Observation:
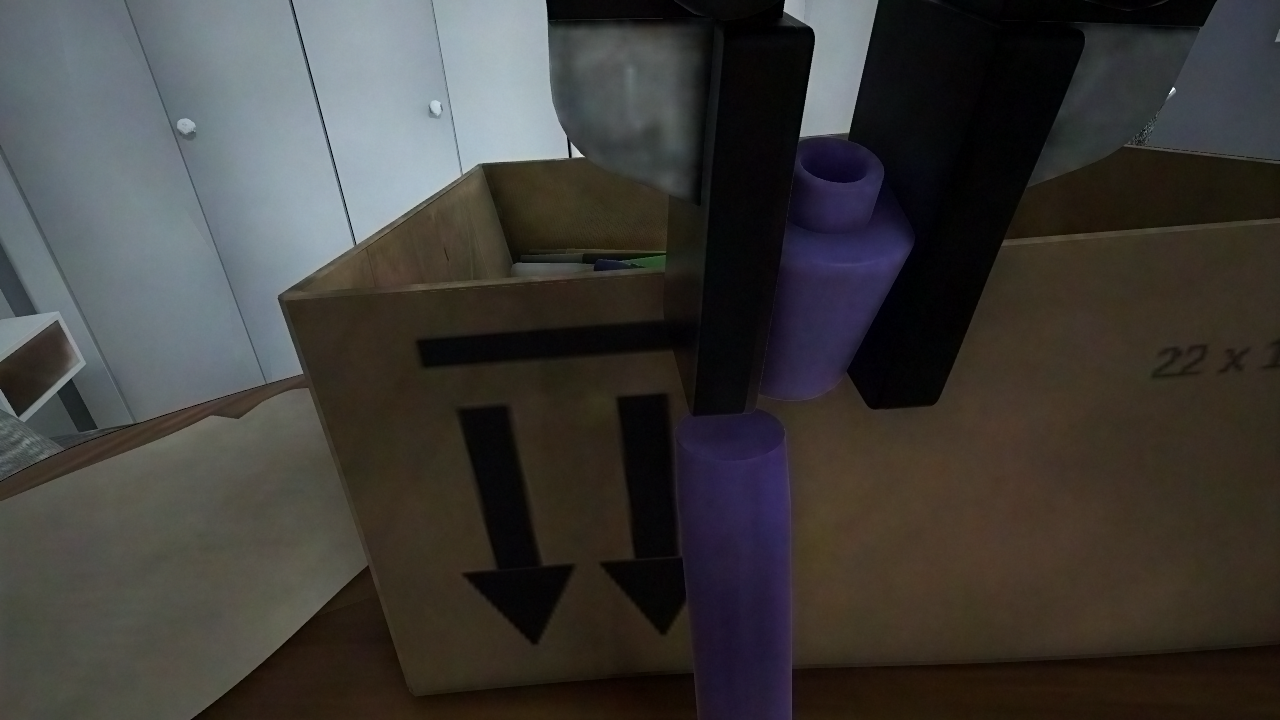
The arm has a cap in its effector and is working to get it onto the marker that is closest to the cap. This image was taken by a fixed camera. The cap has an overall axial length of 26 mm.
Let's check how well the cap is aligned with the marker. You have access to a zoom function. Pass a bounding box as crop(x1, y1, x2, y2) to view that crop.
crop(550, 70, 1200, 720)
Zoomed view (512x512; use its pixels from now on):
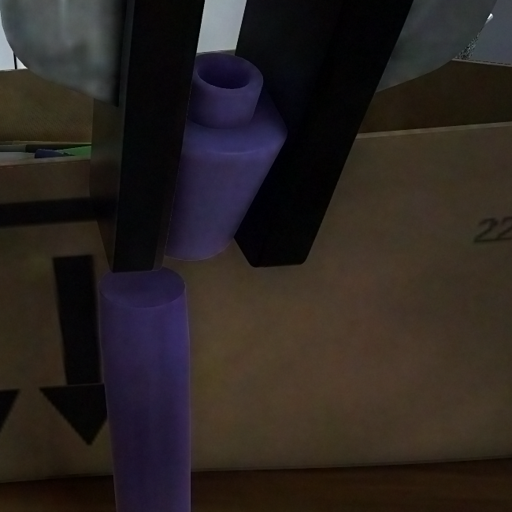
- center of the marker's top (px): (141, 283)
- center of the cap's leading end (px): (181, 221)
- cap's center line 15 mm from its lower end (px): (204, 145)
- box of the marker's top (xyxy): [98, 262, 185, 307]
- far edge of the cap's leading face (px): (183, 185)
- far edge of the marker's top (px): (142, 262)
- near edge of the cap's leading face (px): (178, 262)
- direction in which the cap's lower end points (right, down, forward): [-0.03, 0.65, 0.76]
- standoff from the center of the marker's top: 15 mm
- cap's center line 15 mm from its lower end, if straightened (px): (182, 124)
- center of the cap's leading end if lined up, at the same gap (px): (139, 204)

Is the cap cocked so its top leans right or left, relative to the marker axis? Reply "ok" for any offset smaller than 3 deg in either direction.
right

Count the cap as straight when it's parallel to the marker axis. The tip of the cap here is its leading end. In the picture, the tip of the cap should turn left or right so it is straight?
right

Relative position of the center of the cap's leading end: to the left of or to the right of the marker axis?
right

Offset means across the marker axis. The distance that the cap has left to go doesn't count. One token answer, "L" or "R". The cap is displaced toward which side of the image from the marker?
R

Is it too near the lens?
Yes

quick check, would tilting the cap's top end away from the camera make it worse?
no

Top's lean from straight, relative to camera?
24° toward the camera.
